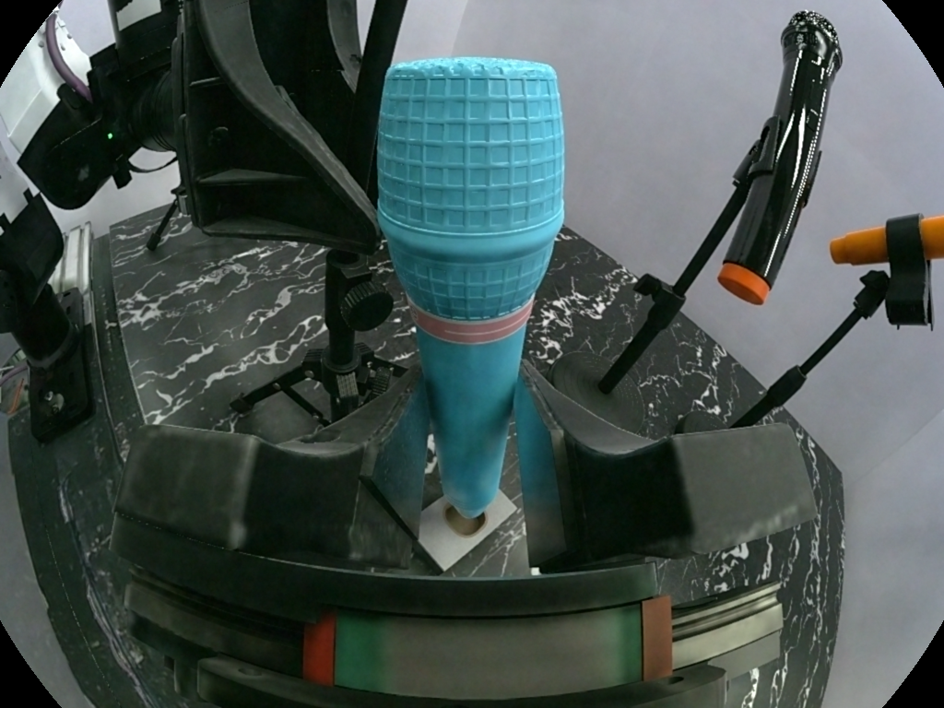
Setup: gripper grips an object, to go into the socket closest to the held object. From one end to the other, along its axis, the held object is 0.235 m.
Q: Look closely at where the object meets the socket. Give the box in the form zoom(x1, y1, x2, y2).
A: zoom(420, 410, 570, 560)
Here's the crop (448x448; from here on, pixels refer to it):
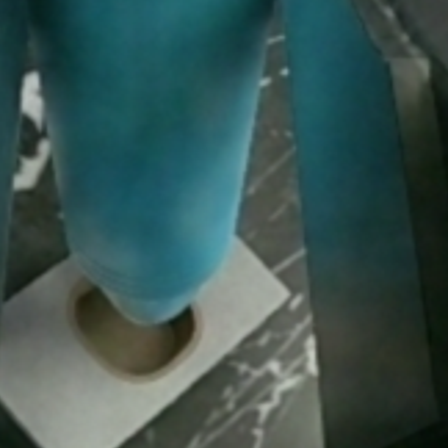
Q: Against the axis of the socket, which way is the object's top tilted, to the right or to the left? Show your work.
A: Leading end at x=149, y=291
50 mm back along its center line: x=150, y=195
If it were straight, that would be at x=224, y=202
The difference has a component of 71.2 px to the left
At about 5.31 px/mm, that's 71.2 / 5.31 = 13.4 mm
Its top leans asin(13.4 / 50) = 16° that way, so its leading end points to the right
Answer: left
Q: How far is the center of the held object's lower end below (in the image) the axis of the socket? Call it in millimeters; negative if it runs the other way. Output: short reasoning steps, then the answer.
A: Leading end at x=149, y=291, socket at x=135, y=316
Gap along the axis ≈ 10.0 mm
Pushed straight in, it lands at x=137, y=305
Its miss has a component of 11.9 px toward the top of the picture
Scale that way ≈ 4.08 px/mm
Offset = 11.9 / 4.08 = 2.9 mm
Answer: -2.9
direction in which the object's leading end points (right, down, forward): [-0.01, 0.69, 0.72]
